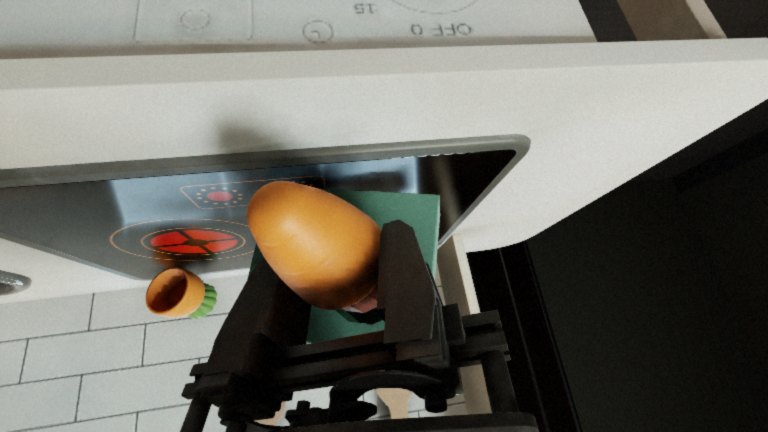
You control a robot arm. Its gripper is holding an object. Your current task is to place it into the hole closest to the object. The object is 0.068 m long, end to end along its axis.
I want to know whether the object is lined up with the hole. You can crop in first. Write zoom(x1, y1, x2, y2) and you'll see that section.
zoom(190, 160, 400, 370)
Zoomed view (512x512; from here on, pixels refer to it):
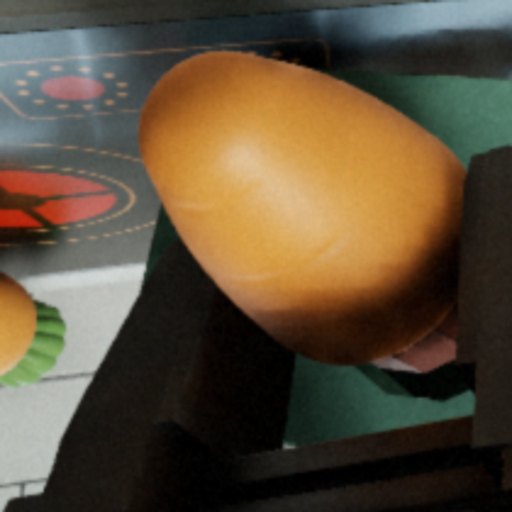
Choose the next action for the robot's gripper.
Swing the object's rear end 8.8° right and 8.3° down in the image, pivoting on its leading end. Then slide it straight in.
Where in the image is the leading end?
(419, 278)
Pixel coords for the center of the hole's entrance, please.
(430, 287)
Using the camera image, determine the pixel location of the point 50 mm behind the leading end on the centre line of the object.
(268, 158)
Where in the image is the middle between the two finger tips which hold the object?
(377, 230)
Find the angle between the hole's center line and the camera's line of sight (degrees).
14.8°
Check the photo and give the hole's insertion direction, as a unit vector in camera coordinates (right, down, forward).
[0.16, 0.31, 0.94]
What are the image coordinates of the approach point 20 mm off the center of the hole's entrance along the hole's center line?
(402, 268)
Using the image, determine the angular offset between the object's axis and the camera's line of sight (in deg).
27.8°
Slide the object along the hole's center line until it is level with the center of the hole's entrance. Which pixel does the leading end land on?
(423, 280)
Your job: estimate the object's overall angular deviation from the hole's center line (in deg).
12.1°
